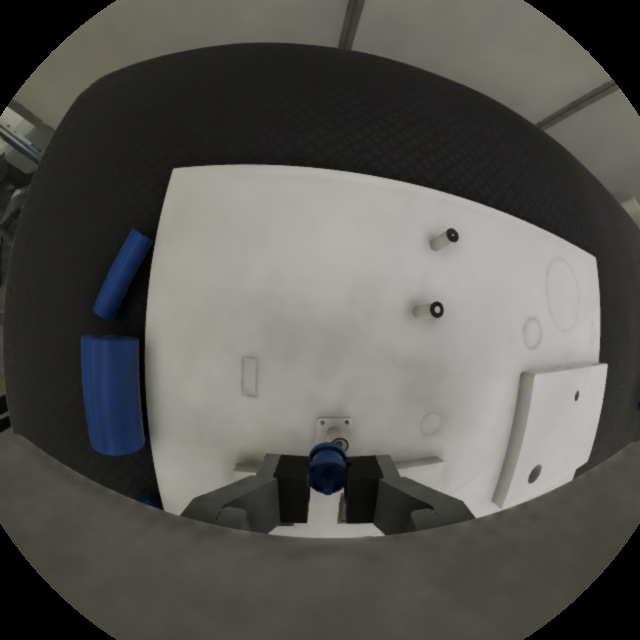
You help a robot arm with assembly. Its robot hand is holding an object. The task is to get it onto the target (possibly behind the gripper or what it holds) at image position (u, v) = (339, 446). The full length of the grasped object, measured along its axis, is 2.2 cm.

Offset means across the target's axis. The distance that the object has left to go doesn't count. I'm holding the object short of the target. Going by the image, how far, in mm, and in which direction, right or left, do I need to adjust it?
6 mm, right
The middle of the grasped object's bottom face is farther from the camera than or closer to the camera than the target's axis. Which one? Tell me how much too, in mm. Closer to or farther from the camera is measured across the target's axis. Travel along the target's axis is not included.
6 mm closer
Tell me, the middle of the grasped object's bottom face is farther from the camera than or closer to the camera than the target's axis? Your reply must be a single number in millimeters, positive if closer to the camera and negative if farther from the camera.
6
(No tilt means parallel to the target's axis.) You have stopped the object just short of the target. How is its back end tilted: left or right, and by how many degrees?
Left, 8°
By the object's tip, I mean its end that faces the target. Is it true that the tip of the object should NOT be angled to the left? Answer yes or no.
no
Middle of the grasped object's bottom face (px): [327, 458]
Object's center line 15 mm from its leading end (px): [327, 479]
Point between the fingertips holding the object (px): [327, 471]
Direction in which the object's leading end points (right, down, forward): [0.03, 0.02, 1.00]
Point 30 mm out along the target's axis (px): [355, 481]
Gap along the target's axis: 17 mm
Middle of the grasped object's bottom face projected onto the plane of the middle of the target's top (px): [322, 440]
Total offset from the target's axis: 9 mm
